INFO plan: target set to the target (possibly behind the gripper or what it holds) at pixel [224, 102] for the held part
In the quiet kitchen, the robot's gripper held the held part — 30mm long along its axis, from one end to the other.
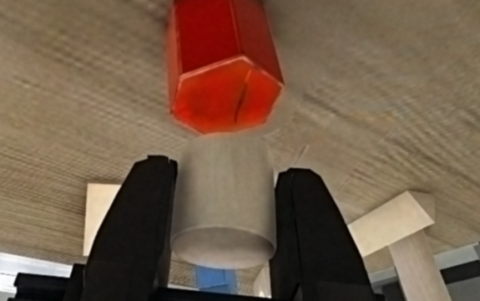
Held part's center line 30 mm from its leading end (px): (221, 250)

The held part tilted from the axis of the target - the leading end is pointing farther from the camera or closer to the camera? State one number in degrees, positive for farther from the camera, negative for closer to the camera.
3

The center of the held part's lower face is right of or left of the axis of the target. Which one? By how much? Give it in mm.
Left, 2.5 mm

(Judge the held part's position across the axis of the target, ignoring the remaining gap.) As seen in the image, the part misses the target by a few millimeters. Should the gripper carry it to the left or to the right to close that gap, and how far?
To the right, 2.5 mm
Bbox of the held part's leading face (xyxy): [178, 131, 273, 184]
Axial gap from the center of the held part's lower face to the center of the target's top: 25.0 mm
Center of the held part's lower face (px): (225, 160)
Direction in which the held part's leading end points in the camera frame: [0.12, -0.82, 0.56]
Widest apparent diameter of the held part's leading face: 94 px
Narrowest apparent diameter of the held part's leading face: 53 px
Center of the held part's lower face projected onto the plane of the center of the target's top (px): (217, 99)

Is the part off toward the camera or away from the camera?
toward the camera

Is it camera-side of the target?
Yes.
